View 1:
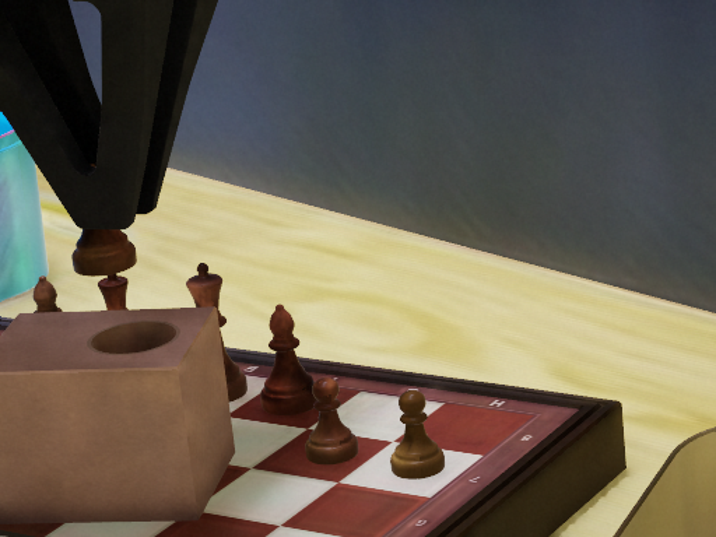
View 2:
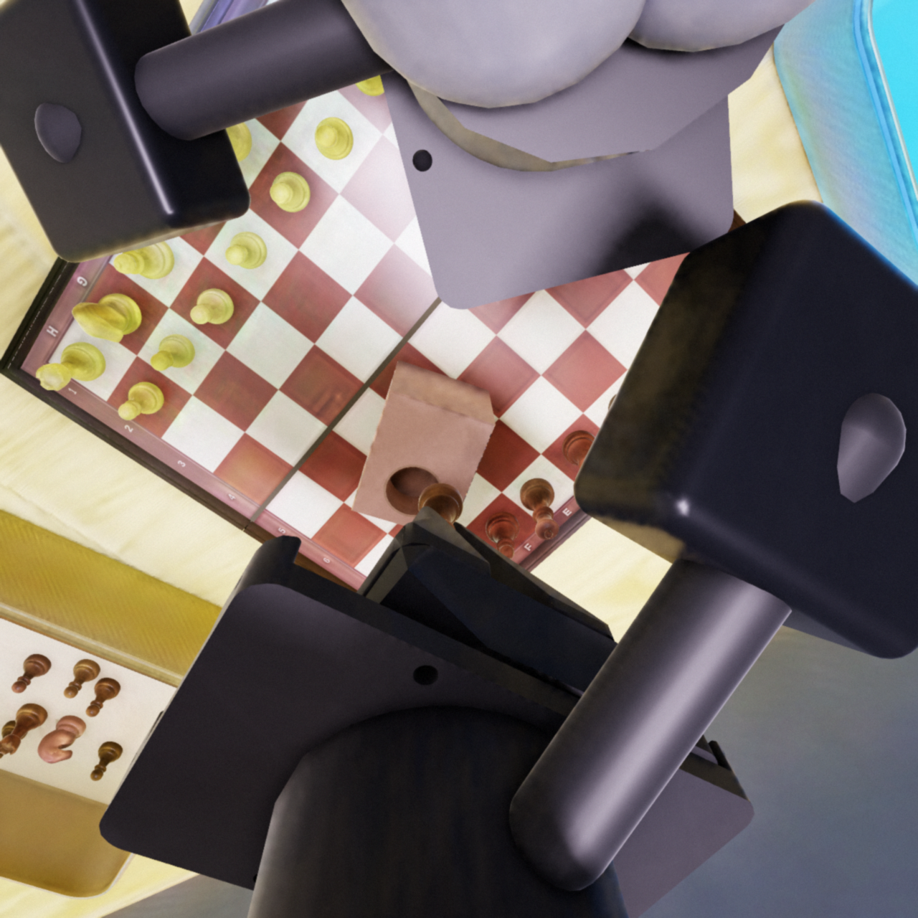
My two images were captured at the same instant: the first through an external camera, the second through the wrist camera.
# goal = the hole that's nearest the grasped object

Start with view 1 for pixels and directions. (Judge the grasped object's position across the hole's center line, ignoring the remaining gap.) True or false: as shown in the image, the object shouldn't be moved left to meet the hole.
True

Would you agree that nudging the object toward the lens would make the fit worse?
No

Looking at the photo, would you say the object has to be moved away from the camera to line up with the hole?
No
